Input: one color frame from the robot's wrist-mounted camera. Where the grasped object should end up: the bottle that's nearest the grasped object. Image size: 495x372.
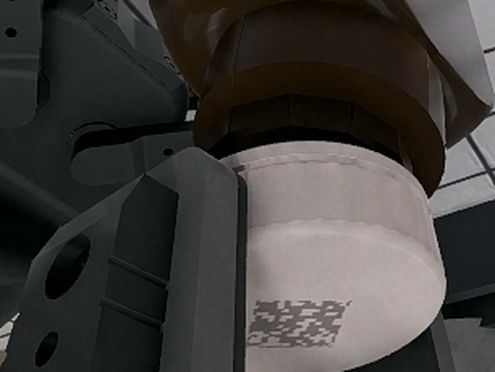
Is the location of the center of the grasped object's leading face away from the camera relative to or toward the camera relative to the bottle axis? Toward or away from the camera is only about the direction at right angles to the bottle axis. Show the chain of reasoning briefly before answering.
Leading end at [296, 230], bottle at [300, 197]
Gap along the axis ≈ 4.1 mm
Pushed straight on, it lands at [297, 207]
Its miss has a component of 9.9 px away from the camera
Scale that way ≈ 4.18 px/mm
Offset = 9.9 / 4.18 = 2.4 mm
Final answer: away
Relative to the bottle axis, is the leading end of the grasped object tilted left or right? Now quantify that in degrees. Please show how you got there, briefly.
Leading end at [296, 230]
10 mm back along its center line: [301, 295]
If it were straight, that would be at [293, 295]
The difference has a component of 8.1 px right
At about 7.57 px/mm, that's 8.1 / 7.57 = 1.1 mm
Its rear end leans asin(1.1 / 10) = 6° that way, so its leading end points left
Final answer: left, 6°
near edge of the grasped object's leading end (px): [300, 139]
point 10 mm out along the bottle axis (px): [297, 258]
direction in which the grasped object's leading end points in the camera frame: [-0.11, -0.63, 0.77]
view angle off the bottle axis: 53°
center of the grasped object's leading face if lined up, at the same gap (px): [299, 220]
